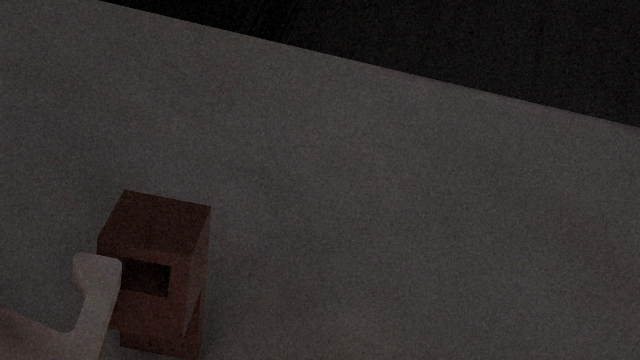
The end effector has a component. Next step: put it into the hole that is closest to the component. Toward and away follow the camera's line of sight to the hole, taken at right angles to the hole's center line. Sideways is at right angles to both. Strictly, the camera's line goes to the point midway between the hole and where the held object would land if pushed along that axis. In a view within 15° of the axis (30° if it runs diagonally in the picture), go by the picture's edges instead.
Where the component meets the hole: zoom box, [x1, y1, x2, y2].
[0, 120, 240, 360]
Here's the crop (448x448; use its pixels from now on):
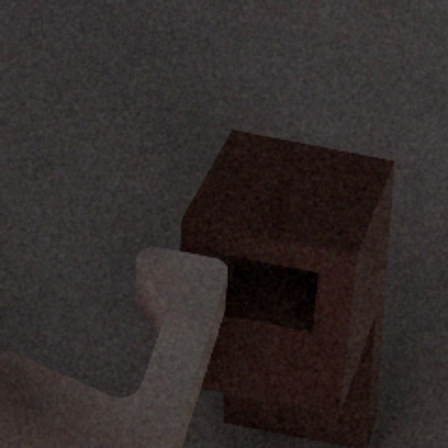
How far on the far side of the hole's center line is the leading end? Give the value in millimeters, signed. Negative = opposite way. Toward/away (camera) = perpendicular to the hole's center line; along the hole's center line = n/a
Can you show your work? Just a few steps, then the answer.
Leading end at (185, 271), hole at (265, 293)
Gap along the axis ≈ 9.1 mm
Pushed straight in, it lands at (204, 237)
Its miss has a component of 24.4 px towards the camera
Scale that way ≈ 5.41 px/mm
Offset = 24.4 / 5.41 = 4.5 mm
Answer: -4.5
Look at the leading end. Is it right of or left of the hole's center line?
left
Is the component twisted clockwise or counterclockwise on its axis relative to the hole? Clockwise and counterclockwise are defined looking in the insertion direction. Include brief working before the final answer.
Across its leading end, its midline runs from (142, 263) to (228, 280)
Matched to the hole, that would run from (142, 264) to (228, 278)
So it's rolled about 3° clockwise
Answer: clockwise
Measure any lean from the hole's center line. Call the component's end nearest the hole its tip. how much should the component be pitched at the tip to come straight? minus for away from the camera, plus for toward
-13°
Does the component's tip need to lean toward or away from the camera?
It needs to lean away from the camera.
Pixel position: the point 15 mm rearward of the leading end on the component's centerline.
(158, 353)
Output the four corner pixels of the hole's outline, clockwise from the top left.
(216, 253), (318, 272), (312, 332), (212, 312)
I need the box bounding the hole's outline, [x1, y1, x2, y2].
[212, 253, 318, 332]
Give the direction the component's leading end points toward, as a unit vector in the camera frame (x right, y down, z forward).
[0.09, -0.69, 0.72]
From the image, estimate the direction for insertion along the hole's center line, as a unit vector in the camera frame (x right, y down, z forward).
[0.10, -0.48, 0.87]
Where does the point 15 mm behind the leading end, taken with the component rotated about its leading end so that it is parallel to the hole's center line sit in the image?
(153, 332)
